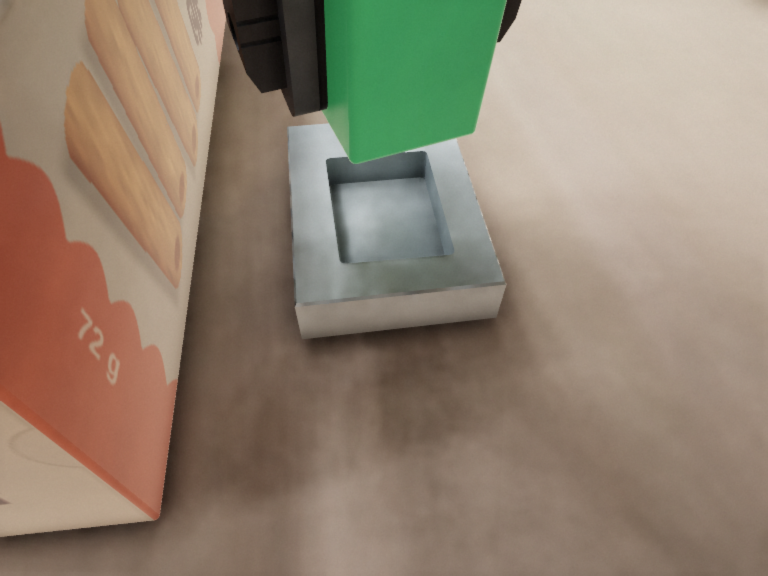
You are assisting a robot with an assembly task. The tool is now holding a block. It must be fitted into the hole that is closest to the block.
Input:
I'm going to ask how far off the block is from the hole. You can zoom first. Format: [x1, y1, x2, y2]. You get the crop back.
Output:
[220, 0, 630, 410]
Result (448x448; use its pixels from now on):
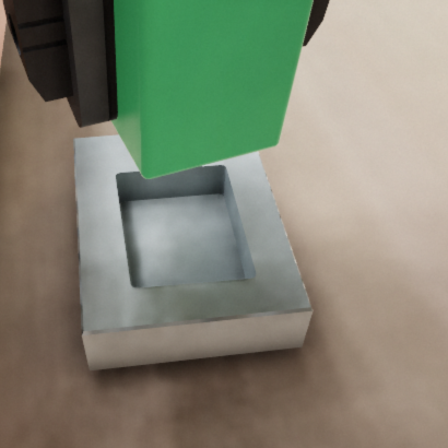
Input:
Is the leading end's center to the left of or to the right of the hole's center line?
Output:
Left
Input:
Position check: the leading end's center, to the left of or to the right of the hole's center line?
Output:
Left
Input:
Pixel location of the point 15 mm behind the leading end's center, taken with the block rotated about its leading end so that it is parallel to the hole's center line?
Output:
[171, 26]
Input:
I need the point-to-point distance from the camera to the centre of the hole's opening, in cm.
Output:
14.5 cm
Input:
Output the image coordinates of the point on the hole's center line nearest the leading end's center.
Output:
[182, 99]
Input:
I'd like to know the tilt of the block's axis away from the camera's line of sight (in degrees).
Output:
52°
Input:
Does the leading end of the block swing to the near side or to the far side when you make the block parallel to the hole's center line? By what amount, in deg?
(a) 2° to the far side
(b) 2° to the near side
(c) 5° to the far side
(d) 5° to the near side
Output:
d
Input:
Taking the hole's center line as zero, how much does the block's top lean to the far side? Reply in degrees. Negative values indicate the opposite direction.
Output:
-5
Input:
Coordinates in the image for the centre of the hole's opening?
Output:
[181, 221]
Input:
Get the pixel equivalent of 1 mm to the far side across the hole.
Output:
2.9
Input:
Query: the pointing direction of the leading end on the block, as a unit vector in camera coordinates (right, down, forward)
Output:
[-0.04, 0.53, 0.85]
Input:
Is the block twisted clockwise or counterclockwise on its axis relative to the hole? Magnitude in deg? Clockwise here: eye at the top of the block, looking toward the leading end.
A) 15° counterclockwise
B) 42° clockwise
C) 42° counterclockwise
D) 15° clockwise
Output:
A
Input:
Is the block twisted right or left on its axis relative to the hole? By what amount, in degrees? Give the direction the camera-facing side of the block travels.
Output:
Right, 15°
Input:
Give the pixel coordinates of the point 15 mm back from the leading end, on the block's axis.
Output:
[174, 30]
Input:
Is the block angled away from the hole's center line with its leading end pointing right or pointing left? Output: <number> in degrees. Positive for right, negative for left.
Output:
-2
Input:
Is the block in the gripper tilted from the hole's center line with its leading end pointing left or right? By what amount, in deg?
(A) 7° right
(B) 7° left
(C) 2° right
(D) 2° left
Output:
D
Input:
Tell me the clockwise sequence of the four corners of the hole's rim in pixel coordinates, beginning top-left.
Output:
[115, 173], [225, 164], [257, 277], [128, 290]
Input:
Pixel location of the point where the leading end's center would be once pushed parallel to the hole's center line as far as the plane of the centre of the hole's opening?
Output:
[172, 223]
